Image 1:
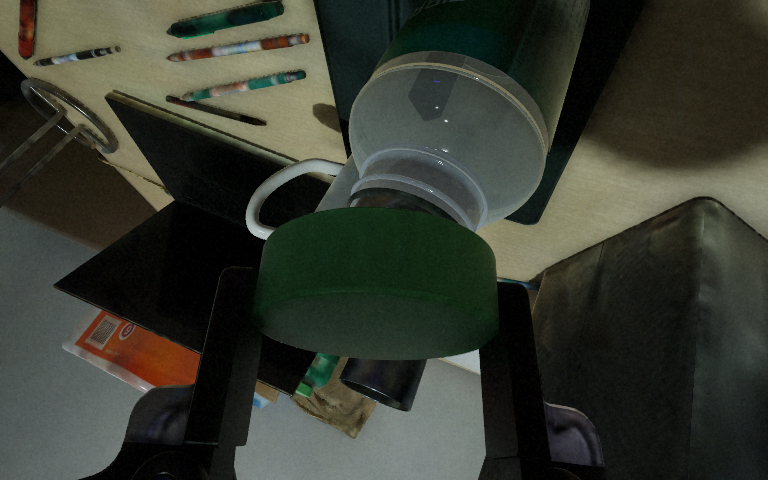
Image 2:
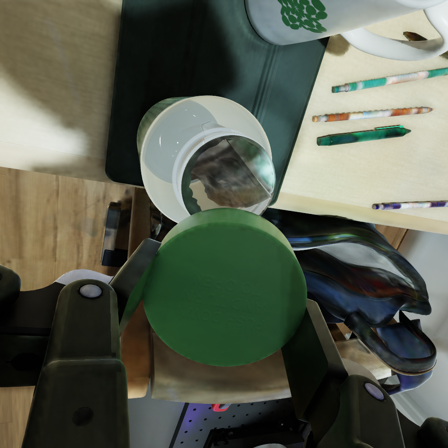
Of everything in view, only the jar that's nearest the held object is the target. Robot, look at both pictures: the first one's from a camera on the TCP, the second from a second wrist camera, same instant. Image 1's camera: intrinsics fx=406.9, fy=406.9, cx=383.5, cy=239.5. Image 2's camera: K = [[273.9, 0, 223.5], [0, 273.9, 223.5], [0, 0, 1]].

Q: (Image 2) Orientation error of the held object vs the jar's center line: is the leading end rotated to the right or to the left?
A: Right
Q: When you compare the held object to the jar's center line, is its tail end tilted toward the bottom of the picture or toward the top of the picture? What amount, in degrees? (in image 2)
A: 6.7° up
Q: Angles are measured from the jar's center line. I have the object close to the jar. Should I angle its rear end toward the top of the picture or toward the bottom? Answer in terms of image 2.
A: Bottom
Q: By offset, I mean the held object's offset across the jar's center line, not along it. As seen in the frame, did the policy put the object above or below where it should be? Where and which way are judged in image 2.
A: Below
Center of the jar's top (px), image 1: (404, 233)
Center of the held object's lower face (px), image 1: (379, 267)
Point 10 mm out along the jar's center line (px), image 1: (394, 255)
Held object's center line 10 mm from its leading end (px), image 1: (377, 302)
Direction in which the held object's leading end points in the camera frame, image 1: [0.05, -0.88, 0.47]
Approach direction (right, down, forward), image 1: [0.38, -0.81, 0.44]
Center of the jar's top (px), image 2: (231, 187)
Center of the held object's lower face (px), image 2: (225, 277)
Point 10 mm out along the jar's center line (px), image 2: (238, 193)
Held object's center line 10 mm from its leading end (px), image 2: (224, 289)
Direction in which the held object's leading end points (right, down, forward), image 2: [0.02, -0.30, 0.95]
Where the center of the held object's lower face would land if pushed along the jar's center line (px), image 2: (207, 244)
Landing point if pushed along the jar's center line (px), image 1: (417, 183)
